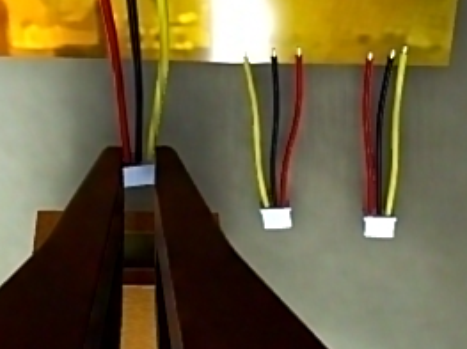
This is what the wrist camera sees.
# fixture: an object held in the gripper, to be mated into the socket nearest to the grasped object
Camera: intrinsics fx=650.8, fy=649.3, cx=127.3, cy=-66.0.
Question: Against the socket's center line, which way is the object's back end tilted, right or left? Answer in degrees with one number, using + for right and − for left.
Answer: -1
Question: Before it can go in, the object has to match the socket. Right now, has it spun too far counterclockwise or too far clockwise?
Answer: counterclockwise
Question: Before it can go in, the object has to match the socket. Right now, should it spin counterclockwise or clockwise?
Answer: clockwise
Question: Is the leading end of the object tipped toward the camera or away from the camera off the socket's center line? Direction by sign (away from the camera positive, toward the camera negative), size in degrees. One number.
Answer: 1
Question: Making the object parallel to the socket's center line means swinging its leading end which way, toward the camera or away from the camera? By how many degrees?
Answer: Toward, 1°
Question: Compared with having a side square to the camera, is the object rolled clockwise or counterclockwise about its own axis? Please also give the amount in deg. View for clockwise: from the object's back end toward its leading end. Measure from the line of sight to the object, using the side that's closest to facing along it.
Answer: Counterclockwise, 10°
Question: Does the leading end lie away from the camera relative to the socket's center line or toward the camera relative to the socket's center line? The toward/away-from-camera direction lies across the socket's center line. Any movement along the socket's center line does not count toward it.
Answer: Away
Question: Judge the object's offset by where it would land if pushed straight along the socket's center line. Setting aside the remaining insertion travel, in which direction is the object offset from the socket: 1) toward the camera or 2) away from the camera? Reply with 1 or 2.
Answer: 2
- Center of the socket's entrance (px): (133, 250)
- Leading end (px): (137, 179)
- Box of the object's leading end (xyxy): [119, 170, 156, 189]
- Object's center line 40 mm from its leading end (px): (143, 16)
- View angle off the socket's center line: 27°
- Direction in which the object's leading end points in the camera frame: [-0.01, 0.78, 0.62]
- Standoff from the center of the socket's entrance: 14.9 mm
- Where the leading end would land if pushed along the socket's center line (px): (134, 225)
